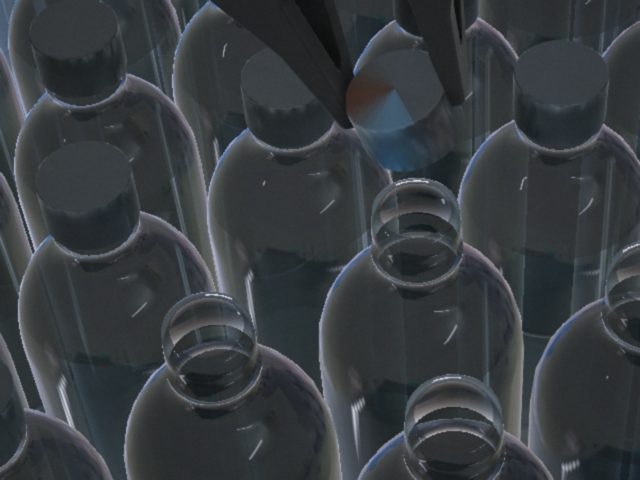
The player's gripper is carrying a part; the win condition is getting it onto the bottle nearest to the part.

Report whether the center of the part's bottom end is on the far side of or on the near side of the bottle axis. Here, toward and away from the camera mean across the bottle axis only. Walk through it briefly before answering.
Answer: Lower end at [414, 129], bottle at [415, 210]
Gap along the axis ≈ 29.9 mm
Pushed straight on, it lands at [416, 203]
Its miss has a component of 6.5 px to the far side
Scale that way ≈ 2.7 px/mm
Offset = 6.5 / 2.7 = 2.4 mm
Answer: Far side
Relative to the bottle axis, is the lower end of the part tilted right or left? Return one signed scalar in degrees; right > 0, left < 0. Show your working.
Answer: Lower end at [414, 129]
10 mm back along its center line: [402, 105]
If it were straight, that would be at [413, 102]
The difference has a component of 10.2 px left
At about 3.83 px/mm, that's 10.2 / 3.83 = 2.7 mm
Its top leans asin(2.7 / 10) = 16° that way, so its lower end points right
Answer: 16
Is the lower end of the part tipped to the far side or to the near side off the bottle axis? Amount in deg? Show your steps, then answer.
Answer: Lower end at [414, 129]
10 mm back along its center line: [402, 105]
If it were straight, that would be at [413, 102]
The difference has a component of 1.3 px to the near side
At about 2.73 px/mm, that's 1.3 / 2.73 = 0.5 mm
Its top leans asin(0.5 / 10) = 3° that way, so its lower end points to the far side
Answer: Far side, 3°
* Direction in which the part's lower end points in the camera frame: [0.33, 0.57, 0.75]
